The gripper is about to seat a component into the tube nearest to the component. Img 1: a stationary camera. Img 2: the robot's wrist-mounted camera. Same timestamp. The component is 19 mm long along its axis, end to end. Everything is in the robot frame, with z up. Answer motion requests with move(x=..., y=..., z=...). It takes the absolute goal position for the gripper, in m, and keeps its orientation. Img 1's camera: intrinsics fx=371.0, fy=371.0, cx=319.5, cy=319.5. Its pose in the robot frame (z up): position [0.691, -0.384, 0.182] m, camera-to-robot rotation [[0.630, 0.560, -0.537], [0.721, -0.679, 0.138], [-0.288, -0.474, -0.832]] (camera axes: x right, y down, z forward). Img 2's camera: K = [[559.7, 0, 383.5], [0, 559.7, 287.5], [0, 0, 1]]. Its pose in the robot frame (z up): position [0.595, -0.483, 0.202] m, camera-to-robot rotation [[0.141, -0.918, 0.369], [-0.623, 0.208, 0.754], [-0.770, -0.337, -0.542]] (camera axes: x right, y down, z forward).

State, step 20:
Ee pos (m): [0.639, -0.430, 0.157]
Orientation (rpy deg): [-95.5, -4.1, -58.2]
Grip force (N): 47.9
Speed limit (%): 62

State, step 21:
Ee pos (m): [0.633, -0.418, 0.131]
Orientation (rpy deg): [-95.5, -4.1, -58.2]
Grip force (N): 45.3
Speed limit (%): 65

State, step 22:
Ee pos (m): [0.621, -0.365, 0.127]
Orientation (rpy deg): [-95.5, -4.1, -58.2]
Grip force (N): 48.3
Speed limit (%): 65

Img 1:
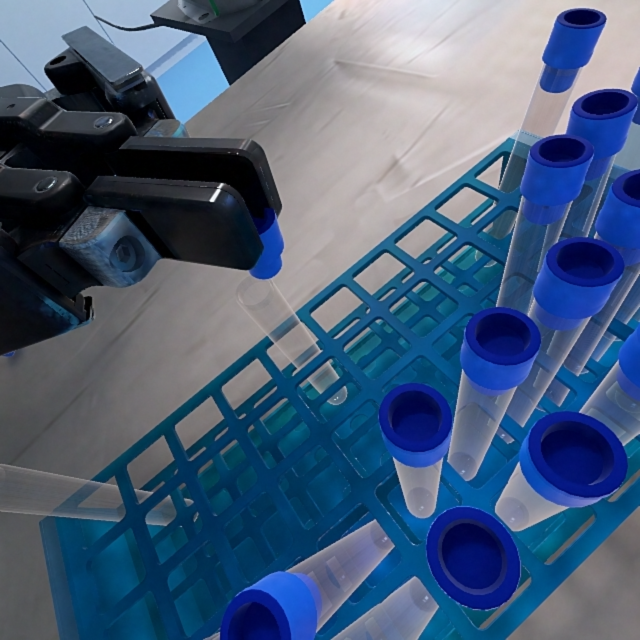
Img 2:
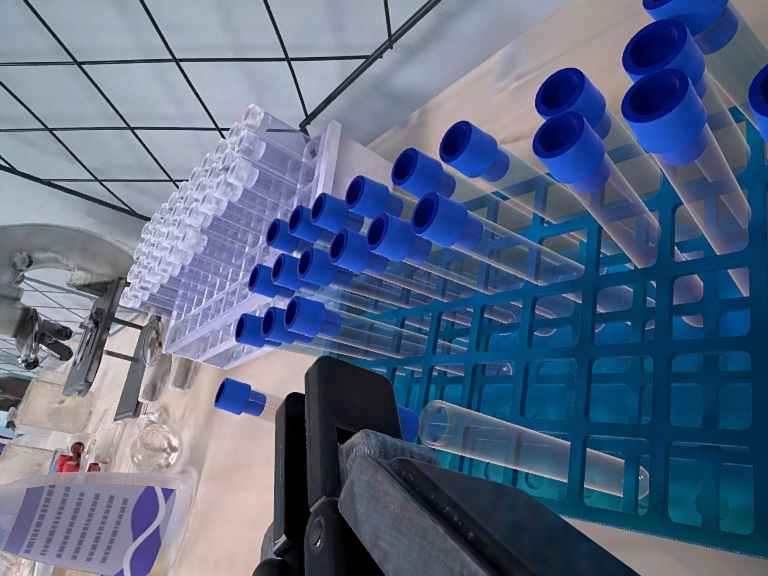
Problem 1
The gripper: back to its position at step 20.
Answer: move(x=0.639, y=-0.430, z=0.157)

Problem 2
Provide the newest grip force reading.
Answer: 48.3 N

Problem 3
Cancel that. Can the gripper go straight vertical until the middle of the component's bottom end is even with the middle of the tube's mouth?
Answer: move(x=0.621, y=-0.365, z=0.125)
